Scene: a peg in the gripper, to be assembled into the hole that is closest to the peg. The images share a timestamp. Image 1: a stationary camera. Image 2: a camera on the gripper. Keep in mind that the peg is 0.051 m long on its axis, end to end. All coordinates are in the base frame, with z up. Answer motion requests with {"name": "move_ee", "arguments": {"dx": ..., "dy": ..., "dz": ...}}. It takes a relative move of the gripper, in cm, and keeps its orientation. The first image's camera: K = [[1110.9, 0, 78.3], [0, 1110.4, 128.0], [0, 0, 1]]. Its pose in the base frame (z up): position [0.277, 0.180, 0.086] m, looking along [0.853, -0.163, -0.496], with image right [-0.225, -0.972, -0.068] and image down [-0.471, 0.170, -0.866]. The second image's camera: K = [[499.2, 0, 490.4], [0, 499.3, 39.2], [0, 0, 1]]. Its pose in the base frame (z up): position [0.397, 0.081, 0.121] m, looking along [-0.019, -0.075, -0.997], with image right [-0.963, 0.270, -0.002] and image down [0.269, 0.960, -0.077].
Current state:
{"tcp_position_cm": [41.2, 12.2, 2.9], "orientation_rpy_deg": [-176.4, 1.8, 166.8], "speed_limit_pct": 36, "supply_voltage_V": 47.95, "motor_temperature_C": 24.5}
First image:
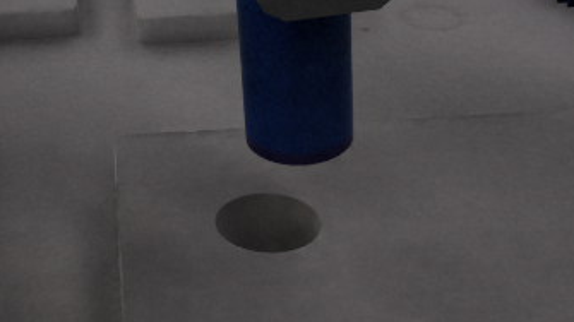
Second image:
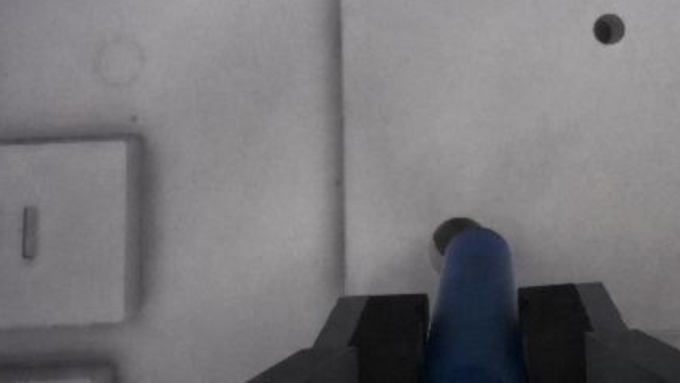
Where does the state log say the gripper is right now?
[41.2, 12.2, 2.9]

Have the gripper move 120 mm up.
{"name": "move_ee", "arguments": {"dx": 0.0, "dy": 0.0, "dz": 12.0}}
